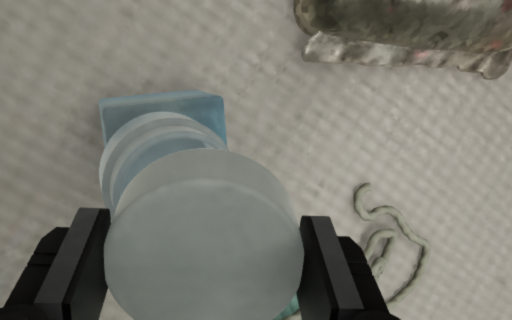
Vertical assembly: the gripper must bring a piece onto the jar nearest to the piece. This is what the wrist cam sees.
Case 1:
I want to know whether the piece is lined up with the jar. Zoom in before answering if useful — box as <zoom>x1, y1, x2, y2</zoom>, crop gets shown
<zoom>60, 10, 370, 320</zoom>
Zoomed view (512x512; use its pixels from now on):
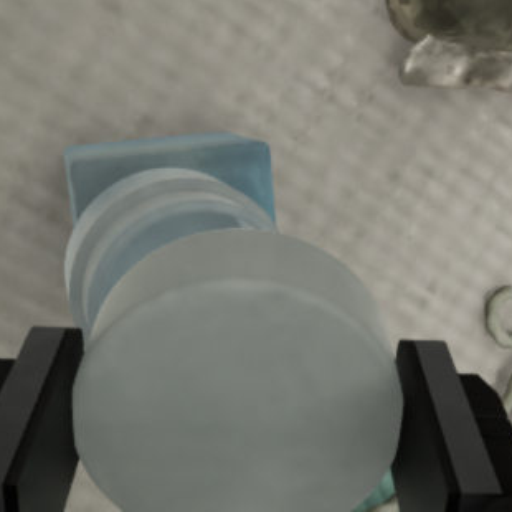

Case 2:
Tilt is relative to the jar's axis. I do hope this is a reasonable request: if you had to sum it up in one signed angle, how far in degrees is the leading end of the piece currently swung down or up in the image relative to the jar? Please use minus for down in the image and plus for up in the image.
+15°

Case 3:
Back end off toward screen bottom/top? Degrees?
Toward screen bottom, 15°

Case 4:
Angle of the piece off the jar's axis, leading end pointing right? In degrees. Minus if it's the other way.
15

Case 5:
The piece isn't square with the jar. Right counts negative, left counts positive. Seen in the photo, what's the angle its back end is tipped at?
15°

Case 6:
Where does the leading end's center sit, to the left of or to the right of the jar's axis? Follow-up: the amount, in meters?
Right, 0.0006 m

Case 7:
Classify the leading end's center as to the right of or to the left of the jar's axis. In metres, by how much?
Right, 0.0006 m

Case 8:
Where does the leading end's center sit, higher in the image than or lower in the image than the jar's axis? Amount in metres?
Lower, 0.0002 m

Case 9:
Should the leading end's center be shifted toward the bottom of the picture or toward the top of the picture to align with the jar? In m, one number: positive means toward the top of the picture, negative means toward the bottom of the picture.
0.0002
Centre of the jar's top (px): (200, 308)
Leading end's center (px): (242, 360)
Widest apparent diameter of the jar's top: 221 px
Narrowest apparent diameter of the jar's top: 205 px
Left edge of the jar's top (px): (86, 318)
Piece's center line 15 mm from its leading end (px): (239, 414)
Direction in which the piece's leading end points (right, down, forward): [-0.06, -0.44, 0.90]
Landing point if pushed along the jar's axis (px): (203, 308)
